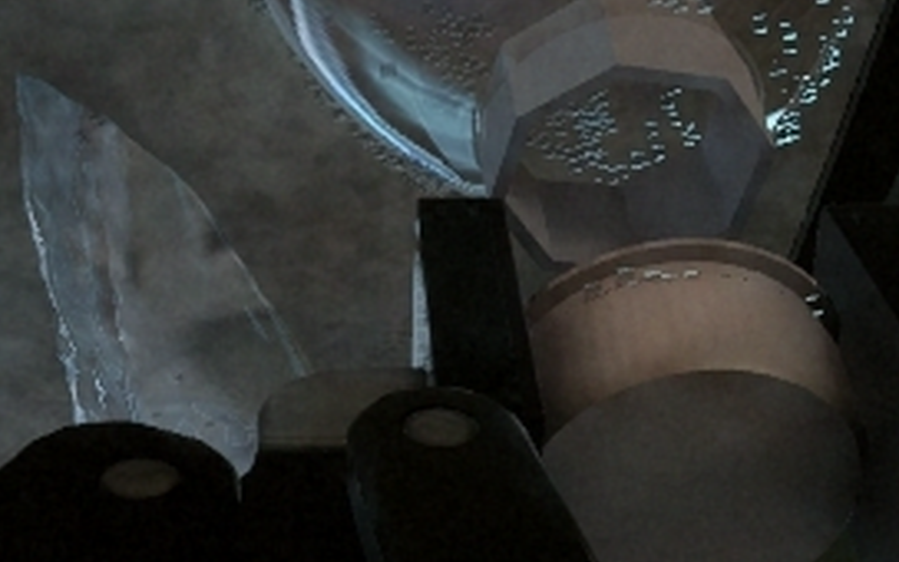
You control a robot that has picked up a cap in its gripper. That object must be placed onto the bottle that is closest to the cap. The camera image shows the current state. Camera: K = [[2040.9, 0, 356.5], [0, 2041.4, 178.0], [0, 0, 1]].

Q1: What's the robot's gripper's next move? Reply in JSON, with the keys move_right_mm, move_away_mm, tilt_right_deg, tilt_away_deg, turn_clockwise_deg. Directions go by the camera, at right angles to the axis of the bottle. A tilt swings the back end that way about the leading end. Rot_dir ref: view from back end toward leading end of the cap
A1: {"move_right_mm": 1.8, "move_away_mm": -7.4, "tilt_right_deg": -2, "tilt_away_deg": 3, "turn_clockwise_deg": 0}
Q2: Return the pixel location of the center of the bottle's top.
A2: (631, 178)
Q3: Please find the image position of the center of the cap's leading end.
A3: (661, 380)
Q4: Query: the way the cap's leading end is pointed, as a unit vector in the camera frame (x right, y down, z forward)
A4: [-0.08, -0.59, 0.81]
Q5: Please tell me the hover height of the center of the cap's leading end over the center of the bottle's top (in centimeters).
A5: 1.7 cm
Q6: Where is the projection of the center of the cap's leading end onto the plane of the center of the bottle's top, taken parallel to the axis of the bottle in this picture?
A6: (626, 245)
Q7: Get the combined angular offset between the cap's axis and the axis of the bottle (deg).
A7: 4°
